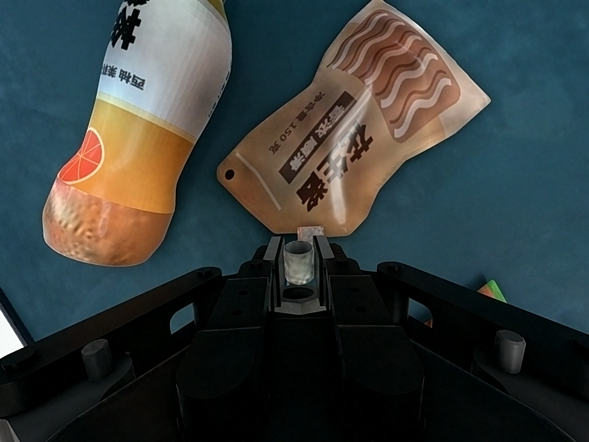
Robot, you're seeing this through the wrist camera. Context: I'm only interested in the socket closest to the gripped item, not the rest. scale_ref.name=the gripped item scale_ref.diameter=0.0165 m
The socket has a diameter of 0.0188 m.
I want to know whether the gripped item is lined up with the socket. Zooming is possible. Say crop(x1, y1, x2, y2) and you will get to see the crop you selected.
crop(250, 220, 350, 320)
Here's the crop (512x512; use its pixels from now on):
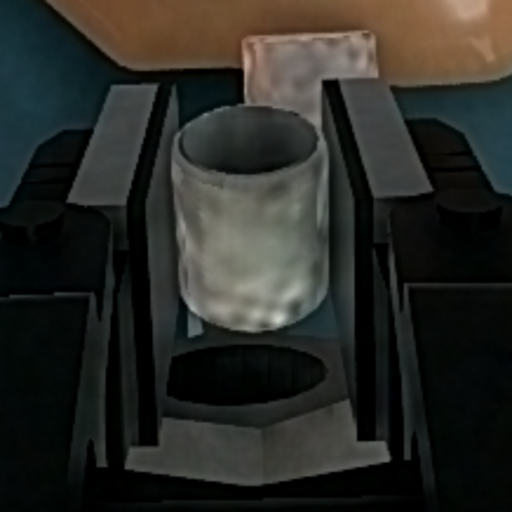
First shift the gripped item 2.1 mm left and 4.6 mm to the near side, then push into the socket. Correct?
Not yet. Swing the gripped item's back end 22.3 degrees to the far side, pivoting on its leading end. Then make that move, and guide it straight in.
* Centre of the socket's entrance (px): (238, 372)
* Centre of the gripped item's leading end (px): (254, 289)
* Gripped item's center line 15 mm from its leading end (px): (249, 173)
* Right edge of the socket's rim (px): (328, 368)
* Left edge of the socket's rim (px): (149, 376)
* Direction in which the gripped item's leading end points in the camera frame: [0.04, 0.90, 0.43]
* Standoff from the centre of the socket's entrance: 7.6 mm
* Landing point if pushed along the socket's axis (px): (257, 357)
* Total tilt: 22.3 degrees
